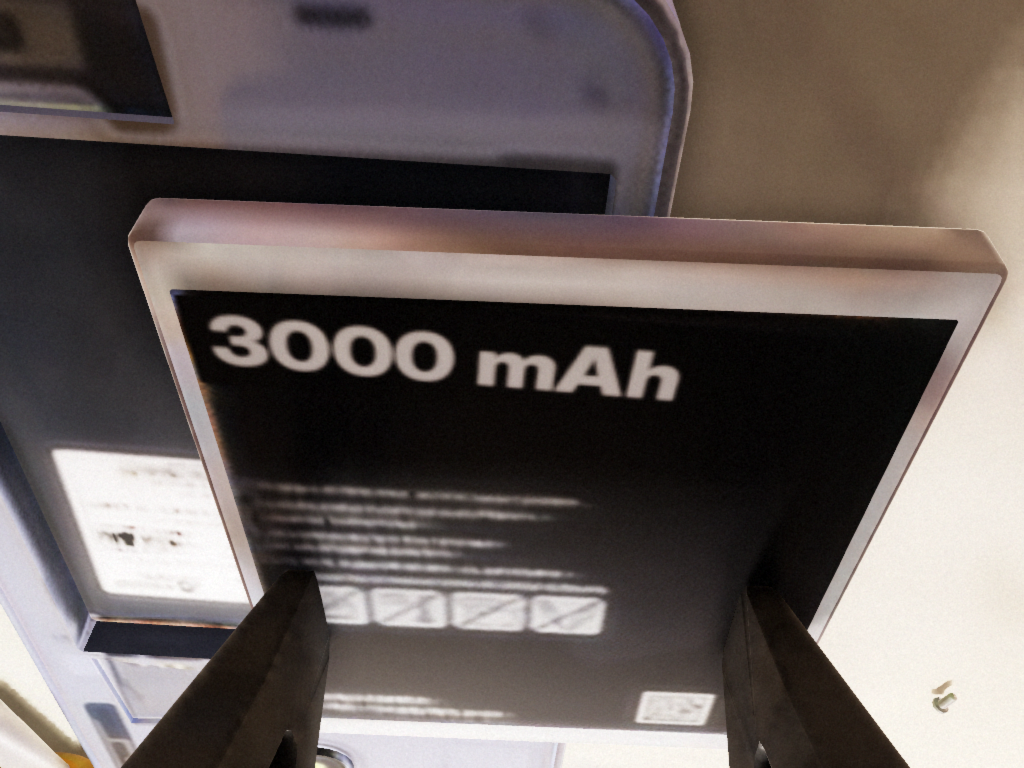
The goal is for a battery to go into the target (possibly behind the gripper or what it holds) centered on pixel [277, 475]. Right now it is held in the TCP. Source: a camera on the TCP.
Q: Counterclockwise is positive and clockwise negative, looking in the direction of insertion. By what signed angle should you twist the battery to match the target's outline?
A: -2°

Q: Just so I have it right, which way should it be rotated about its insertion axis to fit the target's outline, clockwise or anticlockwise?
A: Clockwise

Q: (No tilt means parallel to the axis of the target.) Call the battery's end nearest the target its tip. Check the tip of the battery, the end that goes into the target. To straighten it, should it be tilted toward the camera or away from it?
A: Away from it

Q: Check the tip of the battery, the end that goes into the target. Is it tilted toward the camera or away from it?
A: Toward the camera

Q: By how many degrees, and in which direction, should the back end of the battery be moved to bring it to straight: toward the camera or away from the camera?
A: 3°, toward the camera

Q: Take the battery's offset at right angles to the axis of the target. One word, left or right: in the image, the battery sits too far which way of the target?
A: right

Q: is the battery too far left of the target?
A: no
